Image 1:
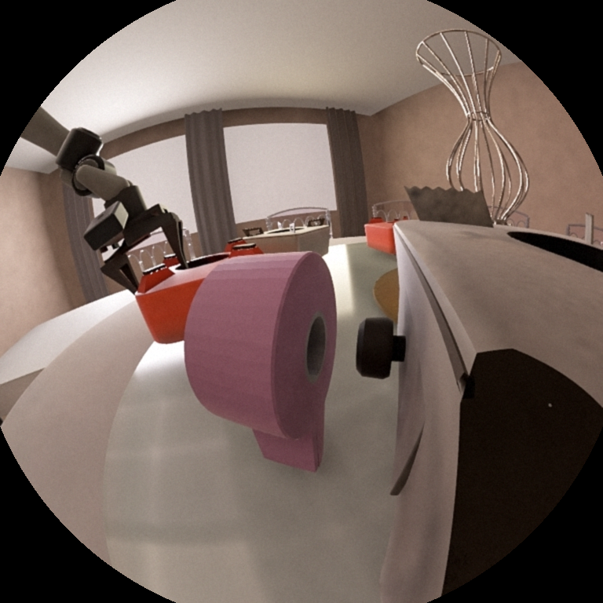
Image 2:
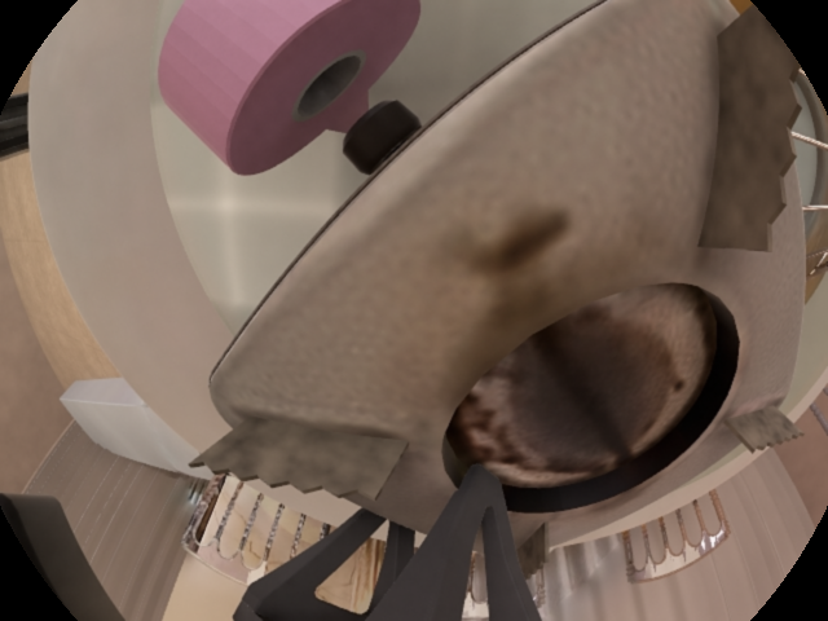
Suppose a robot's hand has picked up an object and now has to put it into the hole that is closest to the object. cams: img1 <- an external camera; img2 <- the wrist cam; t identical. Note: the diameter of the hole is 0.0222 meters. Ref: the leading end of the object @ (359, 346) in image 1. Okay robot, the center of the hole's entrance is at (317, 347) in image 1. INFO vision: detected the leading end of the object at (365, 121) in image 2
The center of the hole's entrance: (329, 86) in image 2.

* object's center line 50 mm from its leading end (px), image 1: (495, 349)
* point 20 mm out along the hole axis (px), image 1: (373, 351)
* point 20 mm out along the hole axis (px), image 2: (381, 133)
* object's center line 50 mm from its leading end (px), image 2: (492, 255)
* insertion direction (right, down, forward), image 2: [-0.68, -0.65, -0.33]
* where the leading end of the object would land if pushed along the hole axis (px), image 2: (326, 86)
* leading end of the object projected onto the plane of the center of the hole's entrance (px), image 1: (316, 343)

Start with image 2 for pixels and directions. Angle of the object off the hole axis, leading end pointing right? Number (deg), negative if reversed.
0

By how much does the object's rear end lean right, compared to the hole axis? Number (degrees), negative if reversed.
0

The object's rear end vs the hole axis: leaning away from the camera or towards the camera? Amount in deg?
0 degrees

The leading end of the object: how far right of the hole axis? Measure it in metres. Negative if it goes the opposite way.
-0.001

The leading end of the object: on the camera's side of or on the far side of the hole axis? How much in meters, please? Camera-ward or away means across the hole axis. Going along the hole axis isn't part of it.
camera's side, 0.002 m

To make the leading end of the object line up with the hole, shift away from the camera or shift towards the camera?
away

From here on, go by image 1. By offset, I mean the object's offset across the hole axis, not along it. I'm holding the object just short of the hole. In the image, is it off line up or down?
up

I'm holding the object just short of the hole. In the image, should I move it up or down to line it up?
down
